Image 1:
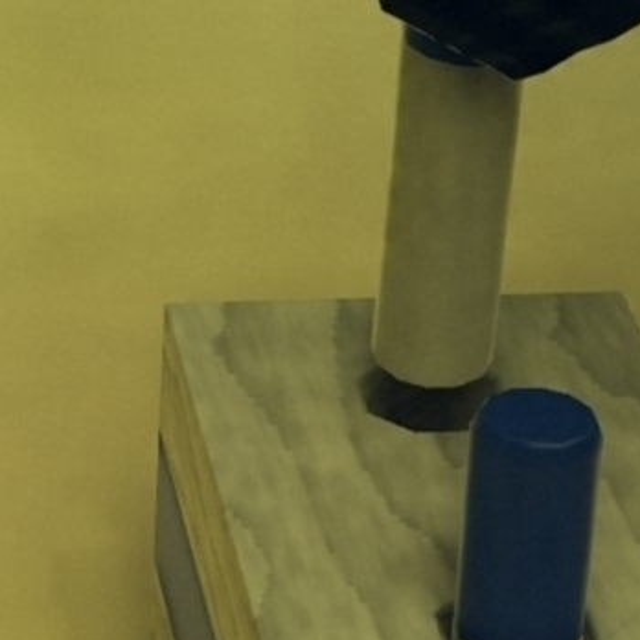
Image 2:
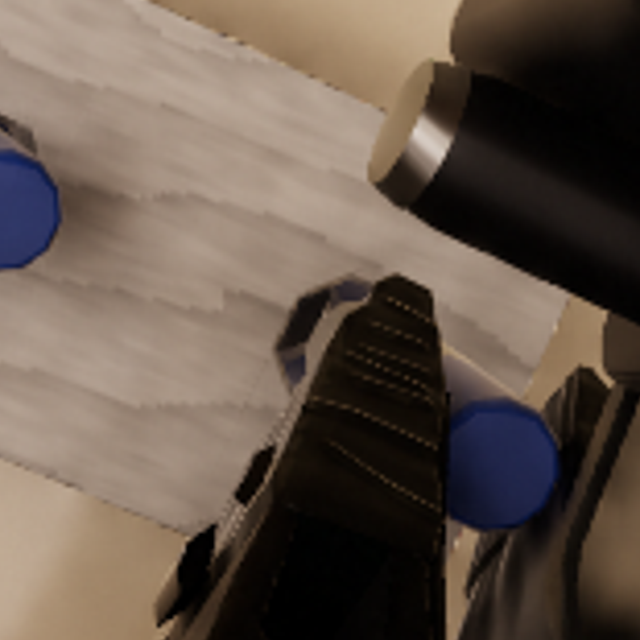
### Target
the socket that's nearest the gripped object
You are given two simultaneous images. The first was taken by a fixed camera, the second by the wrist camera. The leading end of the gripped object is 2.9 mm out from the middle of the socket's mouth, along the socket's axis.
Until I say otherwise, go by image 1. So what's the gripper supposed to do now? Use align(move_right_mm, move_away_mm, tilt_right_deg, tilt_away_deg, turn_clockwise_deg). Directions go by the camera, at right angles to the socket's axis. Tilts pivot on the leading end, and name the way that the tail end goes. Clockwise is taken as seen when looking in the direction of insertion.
align(0.3, -0.3, -1, 3, 0)
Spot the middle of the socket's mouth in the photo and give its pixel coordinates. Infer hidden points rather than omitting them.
[432, 393]
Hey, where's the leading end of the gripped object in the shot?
[431, 356]
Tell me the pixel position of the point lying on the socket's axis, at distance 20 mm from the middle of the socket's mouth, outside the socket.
[451, 153]
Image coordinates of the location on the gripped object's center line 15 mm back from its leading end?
[449, 182]
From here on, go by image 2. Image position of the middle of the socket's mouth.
[346, 350]
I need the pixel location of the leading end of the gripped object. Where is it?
[361, 356]
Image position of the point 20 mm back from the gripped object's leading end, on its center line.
[417, 401]
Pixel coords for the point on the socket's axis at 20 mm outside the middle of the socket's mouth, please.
[415, 398]
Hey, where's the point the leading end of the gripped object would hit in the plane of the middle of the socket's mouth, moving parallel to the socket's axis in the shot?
[352, 349]
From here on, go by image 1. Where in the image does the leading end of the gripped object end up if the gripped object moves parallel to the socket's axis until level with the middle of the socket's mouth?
[428, 390]
